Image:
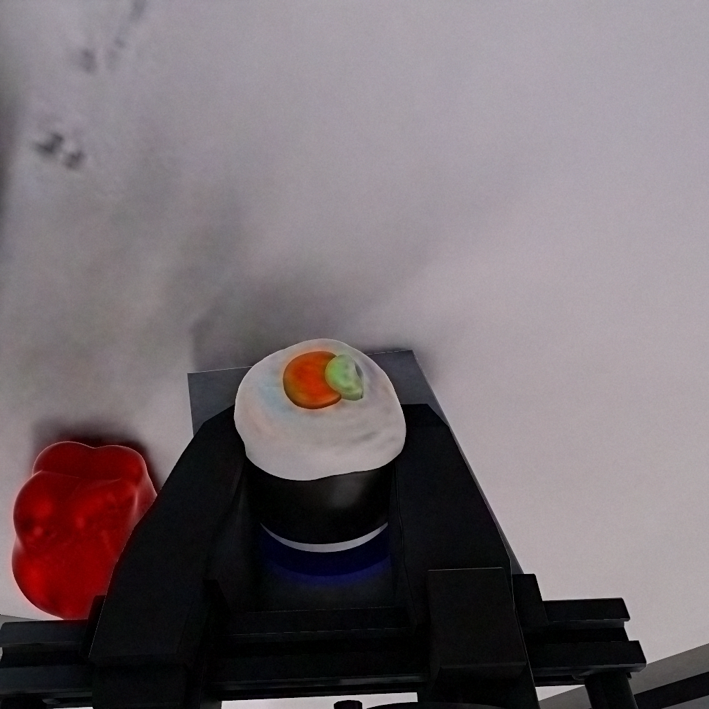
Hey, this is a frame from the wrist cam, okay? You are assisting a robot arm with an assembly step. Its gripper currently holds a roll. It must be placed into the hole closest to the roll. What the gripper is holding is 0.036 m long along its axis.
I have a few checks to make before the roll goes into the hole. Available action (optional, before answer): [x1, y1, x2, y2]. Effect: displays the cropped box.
[180, 360, 460, 640]
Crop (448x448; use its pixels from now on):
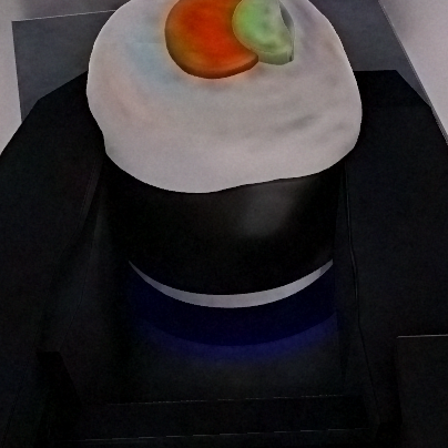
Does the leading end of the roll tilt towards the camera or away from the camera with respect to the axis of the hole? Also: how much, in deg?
1° towards
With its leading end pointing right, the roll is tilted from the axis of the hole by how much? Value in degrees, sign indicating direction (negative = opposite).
8
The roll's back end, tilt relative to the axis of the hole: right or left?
left
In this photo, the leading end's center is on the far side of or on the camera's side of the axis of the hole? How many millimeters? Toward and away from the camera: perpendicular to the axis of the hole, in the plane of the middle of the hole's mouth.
2.0 mm to the far side
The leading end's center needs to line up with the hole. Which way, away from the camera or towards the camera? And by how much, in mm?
2.0 mm towards
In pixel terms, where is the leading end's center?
[233, 208]
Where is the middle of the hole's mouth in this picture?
[233, 230]
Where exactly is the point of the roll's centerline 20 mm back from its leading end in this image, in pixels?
[229, 121]
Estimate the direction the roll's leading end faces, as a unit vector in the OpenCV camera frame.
[-0.01, 0.74, 0.67]
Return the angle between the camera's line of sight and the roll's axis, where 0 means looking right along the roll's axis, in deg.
34
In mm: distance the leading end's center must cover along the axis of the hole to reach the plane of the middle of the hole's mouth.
2.5 mm
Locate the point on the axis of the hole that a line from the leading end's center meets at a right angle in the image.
[234, 221]
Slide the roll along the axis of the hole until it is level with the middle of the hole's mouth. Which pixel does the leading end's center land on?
[231, 217]
